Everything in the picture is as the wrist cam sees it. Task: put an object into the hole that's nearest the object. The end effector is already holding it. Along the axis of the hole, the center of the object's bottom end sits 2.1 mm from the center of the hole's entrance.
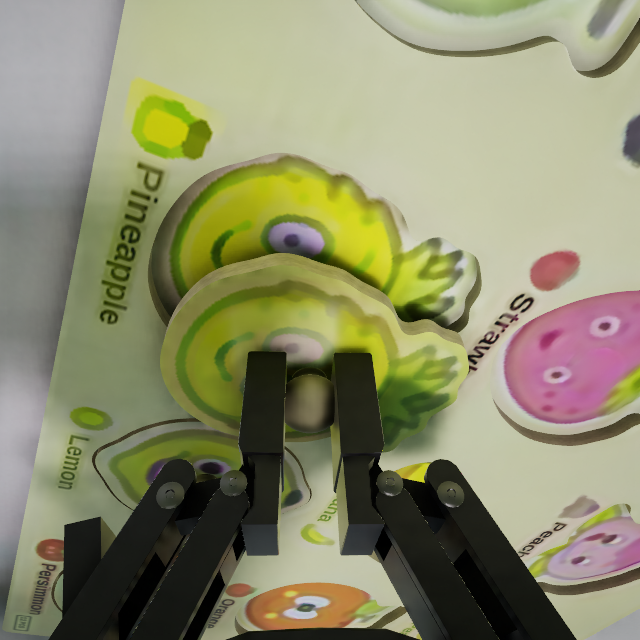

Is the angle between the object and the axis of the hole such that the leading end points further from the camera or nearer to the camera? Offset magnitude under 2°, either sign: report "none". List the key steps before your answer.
If it were straight, the object would be seen about 45° from end-on
It's seen about 46° from end-on
Its rear end leans 46 - 45 = 1° further from the camera, so its leading end points nearer to the camera
=> none

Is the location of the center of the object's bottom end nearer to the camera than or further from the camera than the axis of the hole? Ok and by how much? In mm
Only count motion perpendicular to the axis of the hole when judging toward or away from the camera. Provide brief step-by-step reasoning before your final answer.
Leading end at [315, 364], hole at [316, 296]
Gap along the axis ≈ 2.1 mm
Pushed straight in, it lands at [315, 358]
Its miss has a component of 61.3 px further from the camera
Scale that way ≈ 3.65 px/mm
Offset = 61.3 / 3.65 = 16.8 mm
=> 16.8 mm further

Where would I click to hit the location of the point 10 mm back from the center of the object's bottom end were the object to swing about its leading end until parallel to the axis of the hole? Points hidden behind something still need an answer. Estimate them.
[318, 399]
